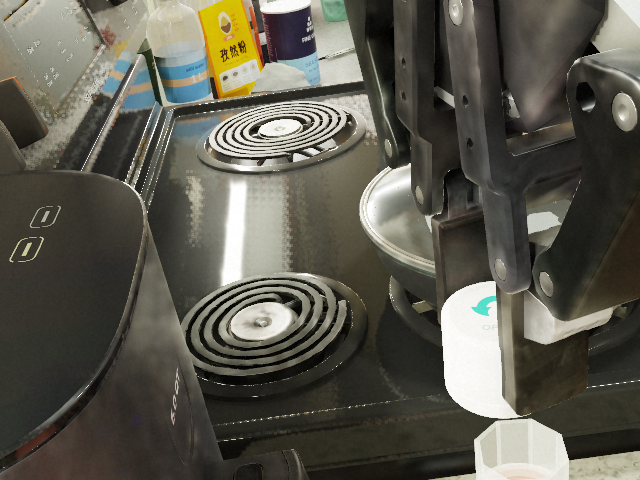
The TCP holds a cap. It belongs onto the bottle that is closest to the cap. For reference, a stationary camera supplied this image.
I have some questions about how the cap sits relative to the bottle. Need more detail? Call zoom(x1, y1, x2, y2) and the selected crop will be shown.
zoom(350, 270, 560, 480)
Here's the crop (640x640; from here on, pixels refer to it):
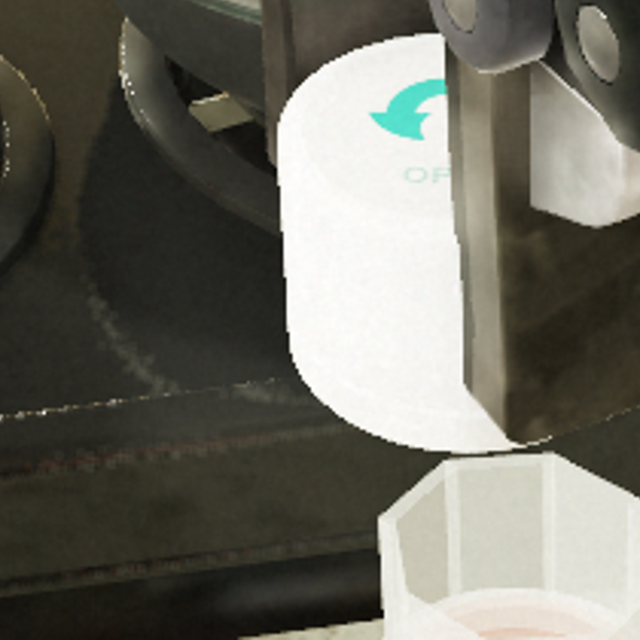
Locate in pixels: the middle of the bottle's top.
[519, 547]
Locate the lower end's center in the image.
[459, 334]
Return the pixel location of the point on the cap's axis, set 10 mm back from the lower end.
[455, 246]
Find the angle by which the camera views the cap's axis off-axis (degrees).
49°
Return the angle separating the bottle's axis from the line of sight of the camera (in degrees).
45°
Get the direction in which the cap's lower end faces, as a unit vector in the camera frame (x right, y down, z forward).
[0.14, 0.86, 0.50]
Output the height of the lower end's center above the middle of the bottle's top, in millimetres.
14 mm
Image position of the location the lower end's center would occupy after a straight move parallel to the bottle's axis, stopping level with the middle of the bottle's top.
[462, 455]
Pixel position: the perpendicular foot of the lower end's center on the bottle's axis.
[517, 423]
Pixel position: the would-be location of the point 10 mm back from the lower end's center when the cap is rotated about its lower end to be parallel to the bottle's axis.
[456, 245]
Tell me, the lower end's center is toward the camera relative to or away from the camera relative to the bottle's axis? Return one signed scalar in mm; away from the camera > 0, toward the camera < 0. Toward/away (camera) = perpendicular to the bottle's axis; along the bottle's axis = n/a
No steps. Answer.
12
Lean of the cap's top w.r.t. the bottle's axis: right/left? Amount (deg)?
0°
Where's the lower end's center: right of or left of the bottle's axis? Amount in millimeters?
left, 5 mm
